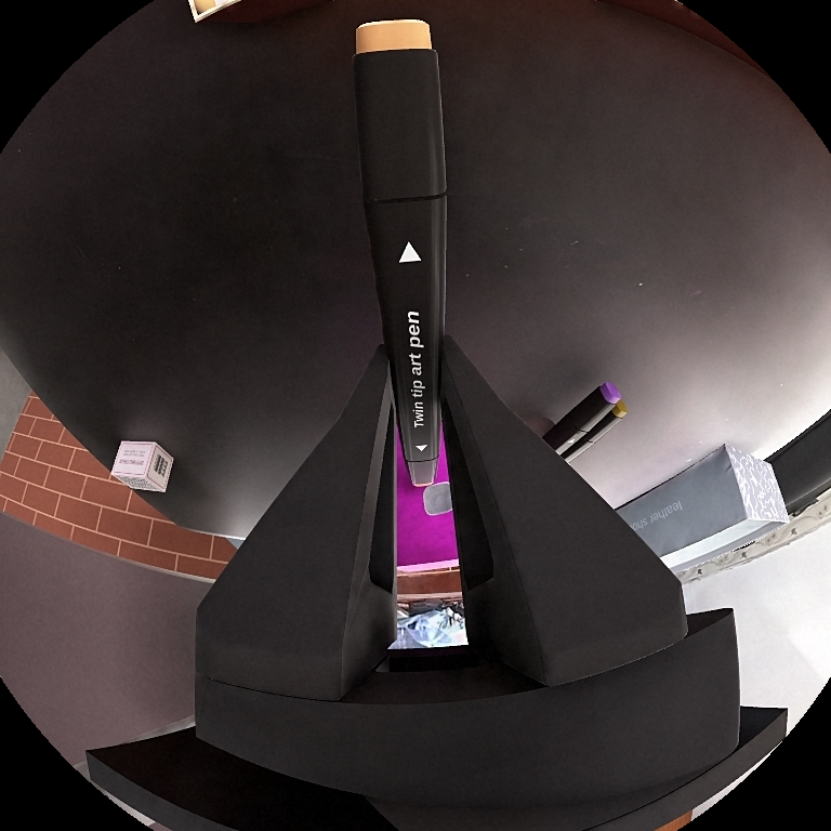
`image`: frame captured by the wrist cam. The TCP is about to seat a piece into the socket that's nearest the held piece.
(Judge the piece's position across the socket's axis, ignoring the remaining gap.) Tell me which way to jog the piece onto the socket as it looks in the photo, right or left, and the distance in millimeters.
Left, 4 millimeters
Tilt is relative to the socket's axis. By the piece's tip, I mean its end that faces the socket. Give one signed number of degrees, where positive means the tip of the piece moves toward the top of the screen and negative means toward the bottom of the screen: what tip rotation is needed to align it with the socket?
2
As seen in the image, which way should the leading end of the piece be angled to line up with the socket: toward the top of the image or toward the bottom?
top
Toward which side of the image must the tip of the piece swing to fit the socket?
Right
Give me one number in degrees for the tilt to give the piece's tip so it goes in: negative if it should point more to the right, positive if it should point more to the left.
-21°
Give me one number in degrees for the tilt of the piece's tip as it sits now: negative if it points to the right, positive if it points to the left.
+21°
